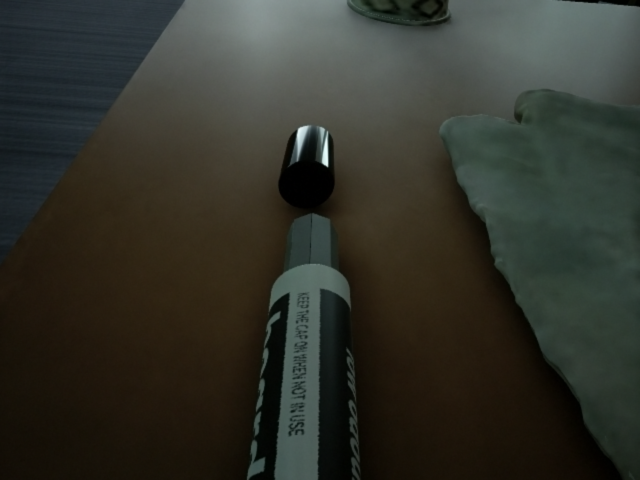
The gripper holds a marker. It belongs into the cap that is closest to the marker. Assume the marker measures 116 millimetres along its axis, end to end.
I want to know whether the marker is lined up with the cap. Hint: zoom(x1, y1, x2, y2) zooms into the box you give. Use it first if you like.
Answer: zoom(170, 100, 470, 400)
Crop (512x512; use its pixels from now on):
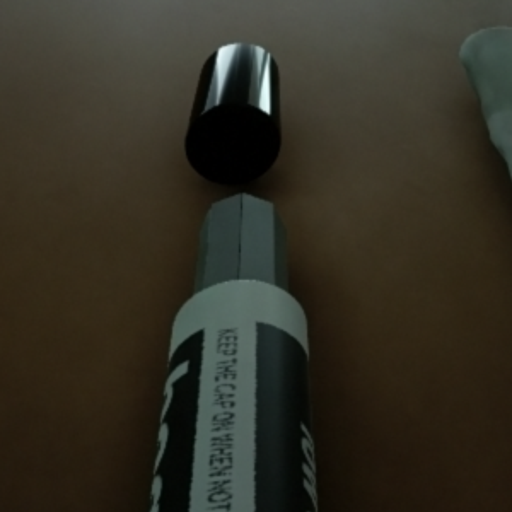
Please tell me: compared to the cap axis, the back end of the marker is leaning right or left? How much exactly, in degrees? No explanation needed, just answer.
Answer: Right, 1 degree
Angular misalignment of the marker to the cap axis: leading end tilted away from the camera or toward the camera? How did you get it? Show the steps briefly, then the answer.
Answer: If it were straight, the marker would be seen about 39° from end-on
It's seen about 34° from end-on
Its back end leans 39 - 34 = 5° toward the camera, so its leading end points away from the camera
Answer: Away
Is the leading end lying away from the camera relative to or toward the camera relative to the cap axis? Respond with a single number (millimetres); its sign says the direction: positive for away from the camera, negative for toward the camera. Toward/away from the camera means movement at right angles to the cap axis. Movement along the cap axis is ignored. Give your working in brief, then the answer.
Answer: Leading end at (243, 229), cap at (232, 146)
Gap along the axis ≈ 21.0 mm
Pushed straight in, it lands at (248, 155)
Its miss has a component of 8.0 px away from the camera
Scale that way ≈ 4.67 px/mm
Offset = 8.0 / 4.67 = 1.7 mm
Answer: 1.7
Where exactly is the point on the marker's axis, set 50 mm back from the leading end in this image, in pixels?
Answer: (234, 480)
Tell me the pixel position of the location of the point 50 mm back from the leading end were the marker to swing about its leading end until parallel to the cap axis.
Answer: (222, 503)
